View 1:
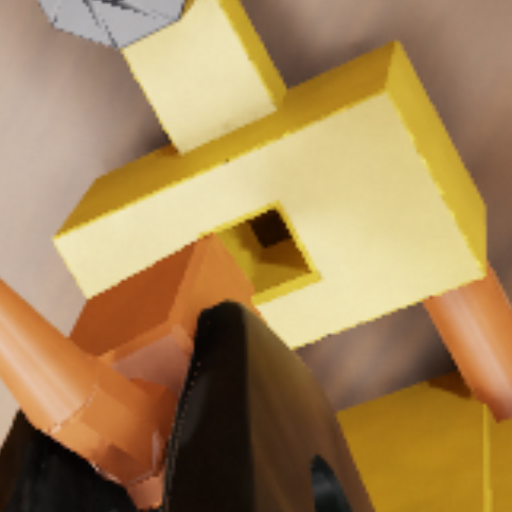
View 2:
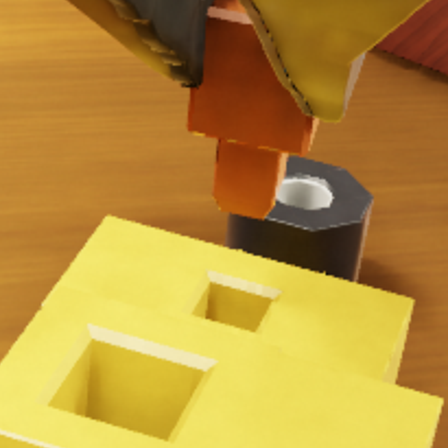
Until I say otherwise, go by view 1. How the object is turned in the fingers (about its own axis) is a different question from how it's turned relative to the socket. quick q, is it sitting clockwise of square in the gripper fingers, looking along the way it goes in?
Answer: no
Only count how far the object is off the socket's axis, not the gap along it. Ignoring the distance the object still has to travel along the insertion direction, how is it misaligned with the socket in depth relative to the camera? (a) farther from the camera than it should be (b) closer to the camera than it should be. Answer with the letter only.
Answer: b
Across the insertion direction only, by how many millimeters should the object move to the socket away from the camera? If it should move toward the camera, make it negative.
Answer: +2.6 mm
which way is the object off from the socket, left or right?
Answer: left
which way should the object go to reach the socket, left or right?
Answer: right
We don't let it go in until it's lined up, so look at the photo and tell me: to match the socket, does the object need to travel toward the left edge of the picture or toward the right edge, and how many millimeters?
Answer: Toward the right edge, 4.9 mm
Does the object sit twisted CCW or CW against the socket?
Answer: It sits twisted 5.3° CCW.
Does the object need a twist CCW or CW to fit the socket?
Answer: It needs a 5.3° twist CW.
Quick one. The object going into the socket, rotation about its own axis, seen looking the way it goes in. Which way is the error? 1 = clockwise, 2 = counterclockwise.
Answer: 2
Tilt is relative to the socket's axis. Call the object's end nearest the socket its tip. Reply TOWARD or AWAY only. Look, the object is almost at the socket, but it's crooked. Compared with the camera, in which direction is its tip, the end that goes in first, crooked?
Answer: TOWARD
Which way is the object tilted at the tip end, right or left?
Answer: Left
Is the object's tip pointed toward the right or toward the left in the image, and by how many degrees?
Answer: Toward the left, 2.2°
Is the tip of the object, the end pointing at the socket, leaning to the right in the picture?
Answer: No
